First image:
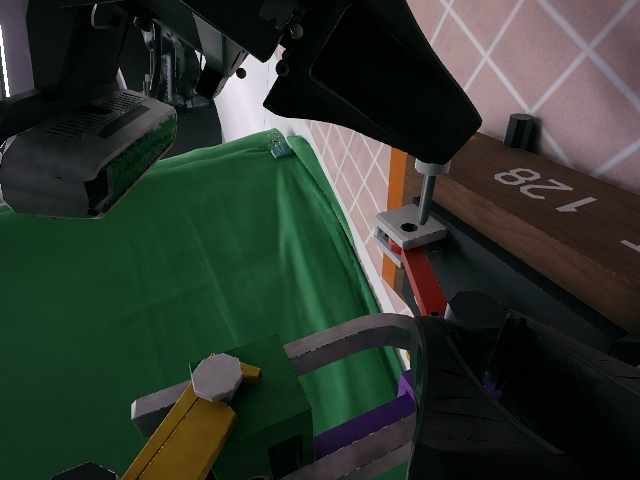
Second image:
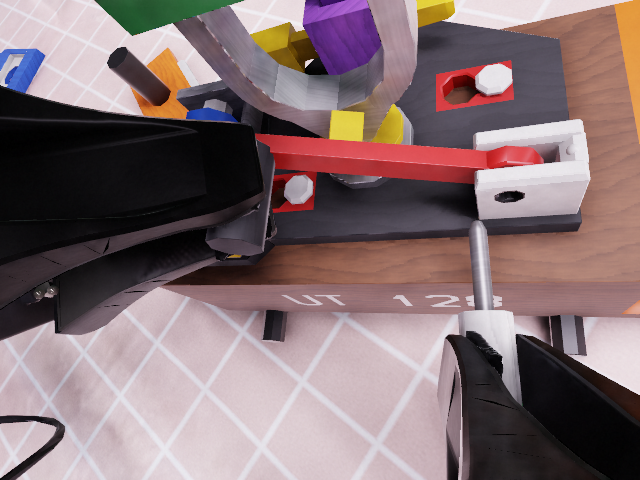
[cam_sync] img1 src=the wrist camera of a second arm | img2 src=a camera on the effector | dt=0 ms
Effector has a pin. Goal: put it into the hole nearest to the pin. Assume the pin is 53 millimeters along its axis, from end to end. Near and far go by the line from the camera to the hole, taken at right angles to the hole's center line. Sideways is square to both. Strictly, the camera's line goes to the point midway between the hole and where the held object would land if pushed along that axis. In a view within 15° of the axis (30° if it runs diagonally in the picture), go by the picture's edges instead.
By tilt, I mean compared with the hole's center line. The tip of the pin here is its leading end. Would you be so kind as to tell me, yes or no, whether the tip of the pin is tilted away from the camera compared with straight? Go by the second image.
No

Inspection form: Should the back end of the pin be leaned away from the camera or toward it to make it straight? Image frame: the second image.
The back end should be leaned 4.6° toward the camera.

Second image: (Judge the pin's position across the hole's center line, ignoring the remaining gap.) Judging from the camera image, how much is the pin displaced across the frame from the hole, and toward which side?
9.0 mm toward the left

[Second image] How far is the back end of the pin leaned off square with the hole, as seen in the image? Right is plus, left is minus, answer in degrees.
2.5°

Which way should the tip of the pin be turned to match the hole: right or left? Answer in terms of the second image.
Right
